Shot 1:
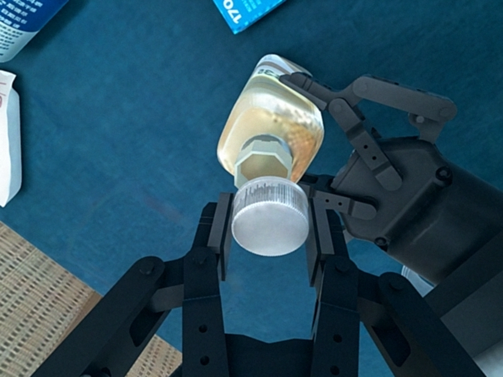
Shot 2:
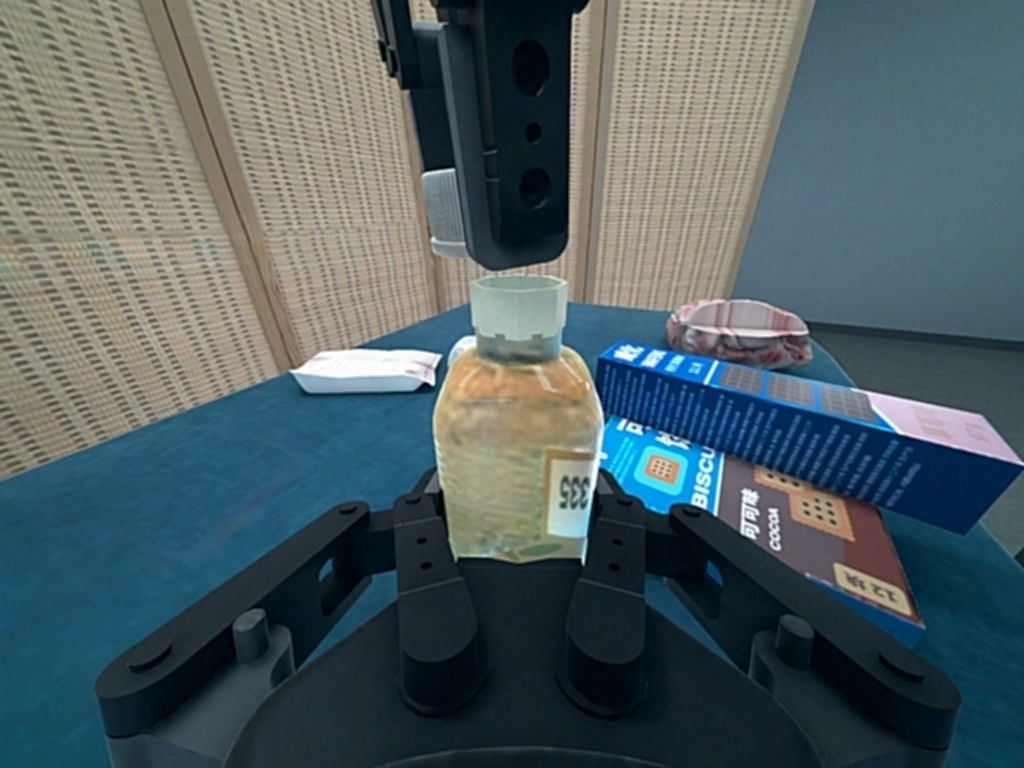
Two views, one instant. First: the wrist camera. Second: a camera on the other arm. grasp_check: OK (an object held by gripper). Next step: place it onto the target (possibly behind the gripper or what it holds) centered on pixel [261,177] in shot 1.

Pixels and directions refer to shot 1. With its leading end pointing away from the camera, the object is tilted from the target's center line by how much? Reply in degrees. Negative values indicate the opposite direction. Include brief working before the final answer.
If it were straight, the object would be seen about 35° from end-on
It's seen about 41° from end-on
Its tail end leans 41 - 35 = 6° away from the camera, so its leading end points towards the camera
=> -6
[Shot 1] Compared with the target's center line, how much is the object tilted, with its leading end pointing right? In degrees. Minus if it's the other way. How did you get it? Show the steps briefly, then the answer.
Leading end at (270, 205)
10 mm back along its center line: (270, 219)
If it were straight, that would be at (268, 217)
The difference has a component of 1.5 px right
At about 2.13 px/mm, that's 1.5 / 2.13 = 0.7 mm
Its tail end leans asin(0.7 / 10) = 4° that way, so its leading end points left
=> -4
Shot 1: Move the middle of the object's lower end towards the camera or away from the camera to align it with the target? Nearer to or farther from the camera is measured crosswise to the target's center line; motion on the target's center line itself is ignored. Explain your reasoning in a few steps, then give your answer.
Shot 1: leading end at (270, 205), target at (261, 177)
Shot 2: leading end at (498, 242), target at (518, 281)
Let g be the gap along the axis, d the offset away from shot 1's camera, and s the offset to the right in shot 1
s ≈ 6.7 mm
In shot 1 it looks 12.8 mm out along the axis: 0.5 g + 0.87 d - 0.04 s = 12.8
In shot 2 it looks 10.4 mm out along the axis: 0.99 g - 0.05 d - 0.16 s = 10.4
Solving: g = 12.0 mm, d = 8.1 mm
=> towards
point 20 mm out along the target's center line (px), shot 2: (518, 211)
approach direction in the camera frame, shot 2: [0.01, 0.89, 0.45]
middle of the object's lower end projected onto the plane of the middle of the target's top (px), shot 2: (499, 286)
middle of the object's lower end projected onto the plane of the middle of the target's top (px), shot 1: (272, 192)
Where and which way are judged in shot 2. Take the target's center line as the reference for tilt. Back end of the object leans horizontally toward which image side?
Left
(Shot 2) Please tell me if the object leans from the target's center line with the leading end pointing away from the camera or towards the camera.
away
